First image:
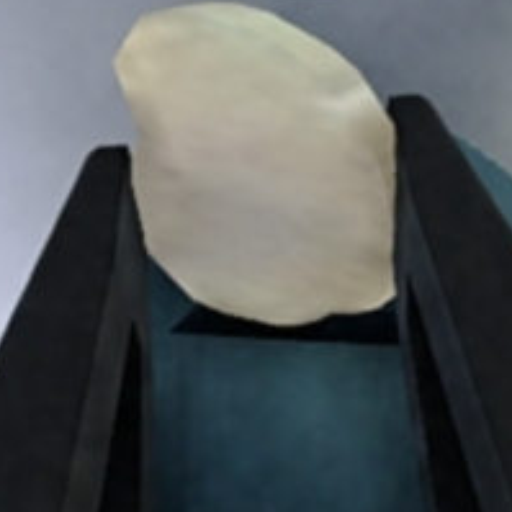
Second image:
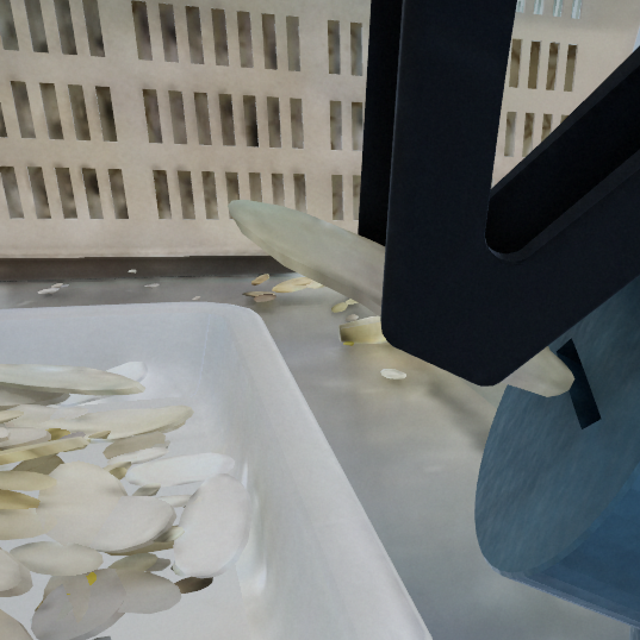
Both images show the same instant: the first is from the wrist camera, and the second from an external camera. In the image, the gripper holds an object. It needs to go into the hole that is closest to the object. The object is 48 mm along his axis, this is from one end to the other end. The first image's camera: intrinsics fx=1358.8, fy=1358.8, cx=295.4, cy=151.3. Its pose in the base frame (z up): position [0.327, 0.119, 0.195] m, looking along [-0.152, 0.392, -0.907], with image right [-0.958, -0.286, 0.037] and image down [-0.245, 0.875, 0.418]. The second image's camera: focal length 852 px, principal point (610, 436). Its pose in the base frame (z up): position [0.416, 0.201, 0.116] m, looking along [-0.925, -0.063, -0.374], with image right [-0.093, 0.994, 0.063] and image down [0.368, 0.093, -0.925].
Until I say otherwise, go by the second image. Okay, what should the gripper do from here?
Swing the object's tail end 5 deg away from the camera, pivoting on its leading end. Then push it straight in.
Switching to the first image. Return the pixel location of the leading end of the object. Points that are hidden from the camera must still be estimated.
(302, 317)
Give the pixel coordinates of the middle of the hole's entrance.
(302, 323)
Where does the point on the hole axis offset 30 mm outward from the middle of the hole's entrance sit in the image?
(283, 150)
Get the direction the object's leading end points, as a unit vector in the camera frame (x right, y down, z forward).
[0.15, 0.58, 0.80]
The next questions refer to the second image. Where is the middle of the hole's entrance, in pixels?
(576, 381)
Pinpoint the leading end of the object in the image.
(569, 377)
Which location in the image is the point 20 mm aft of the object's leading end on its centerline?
(445, 315)
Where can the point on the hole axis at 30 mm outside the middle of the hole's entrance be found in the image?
(383, 279)
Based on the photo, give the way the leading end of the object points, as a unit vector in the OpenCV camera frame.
[0.78, 0.37, 0.51]
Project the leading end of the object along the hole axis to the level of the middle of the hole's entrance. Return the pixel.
(576, 381)
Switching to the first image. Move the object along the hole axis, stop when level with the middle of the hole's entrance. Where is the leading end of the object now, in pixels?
(303, 323)
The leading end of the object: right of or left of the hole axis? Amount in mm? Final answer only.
0.0 mm
